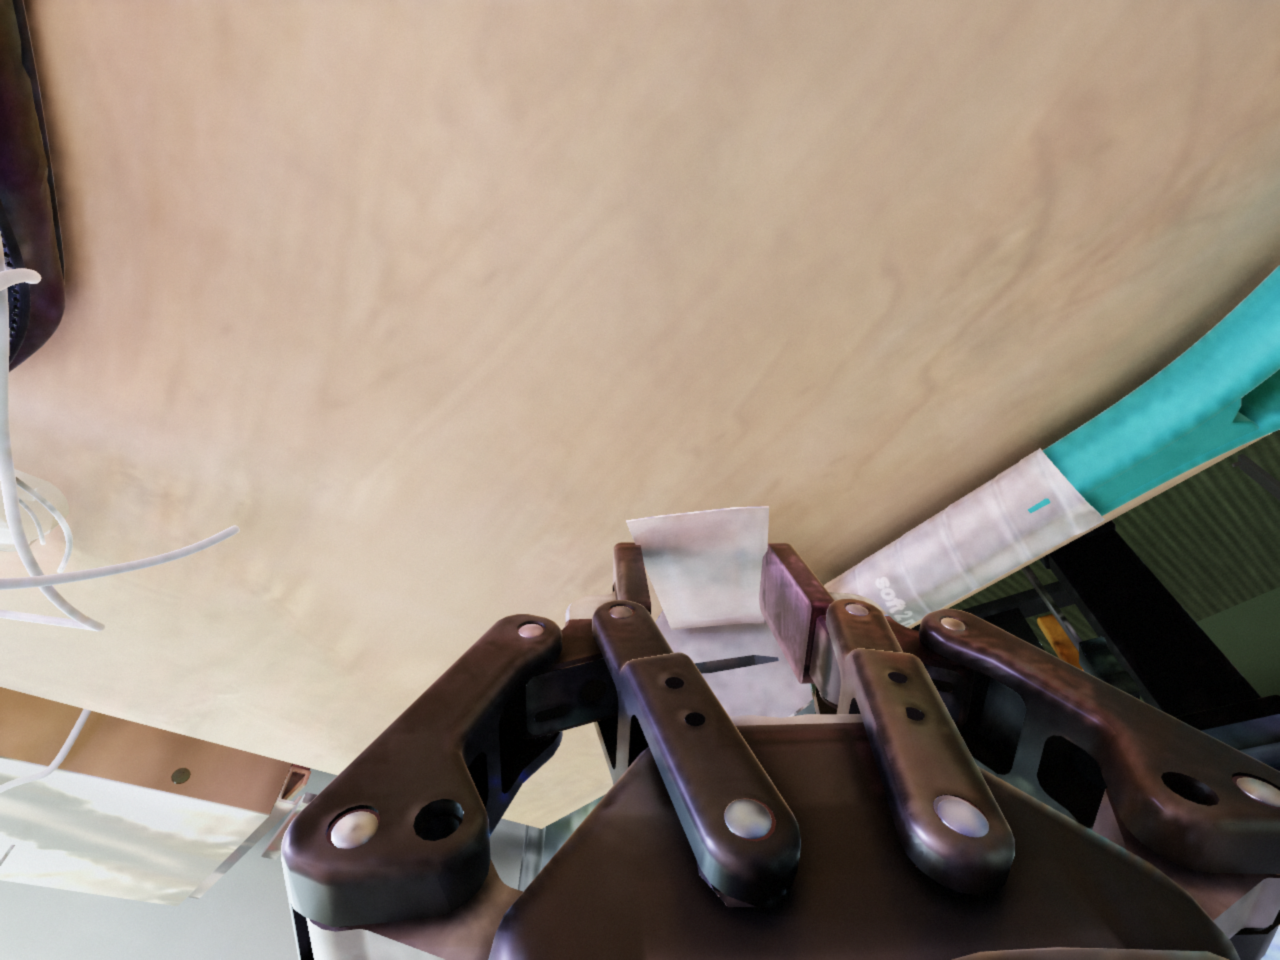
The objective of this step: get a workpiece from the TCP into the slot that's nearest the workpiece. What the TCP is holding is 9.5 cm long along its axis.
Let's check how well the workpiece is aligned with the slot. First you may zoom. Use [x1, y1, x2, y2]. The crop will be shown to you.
[530, 330, 1020, 820]
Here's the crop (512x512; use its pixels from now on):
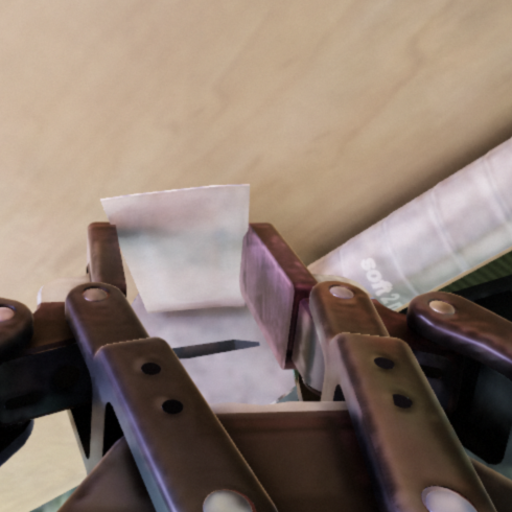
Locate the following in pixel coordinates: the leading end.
(195, 308)
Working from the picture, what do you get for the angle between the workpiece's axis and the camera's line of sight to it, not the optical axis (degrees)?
17 deg
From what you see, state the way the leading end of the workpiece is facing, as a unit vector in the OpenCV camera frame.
[0.17, 0.50, 0.85]
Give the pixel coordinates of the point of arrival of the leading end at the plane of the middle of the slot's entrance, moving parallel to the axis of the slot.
(196, 310)
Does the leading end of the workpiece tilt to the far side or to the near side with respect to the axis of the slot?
far side
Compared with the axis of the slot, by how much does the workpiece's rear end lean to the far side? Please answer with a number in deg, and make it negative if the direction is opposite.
-18
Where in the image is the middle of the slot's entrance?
(202, 350)
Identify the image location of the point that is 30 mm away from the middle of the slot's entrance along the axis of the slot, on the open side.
(192, 299)
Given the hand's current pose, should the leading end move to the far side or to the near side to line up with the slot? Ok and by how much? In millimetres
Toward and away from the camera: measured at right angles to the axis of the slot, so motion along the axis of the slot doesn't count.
near side, 16 mm
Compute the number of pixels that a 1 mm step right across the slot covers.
2.9
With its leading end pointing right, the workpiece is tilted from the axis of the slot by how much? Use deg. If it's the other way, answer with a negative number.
0
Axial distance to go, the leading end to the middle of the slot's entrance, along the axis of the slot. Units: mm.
1 mm
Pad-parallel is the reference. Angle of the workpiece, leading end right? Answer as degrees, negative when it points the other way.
14
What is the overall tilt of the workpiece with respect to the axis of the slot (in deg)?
18 deg
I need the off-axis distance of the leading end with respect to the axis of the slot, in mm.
16 mm
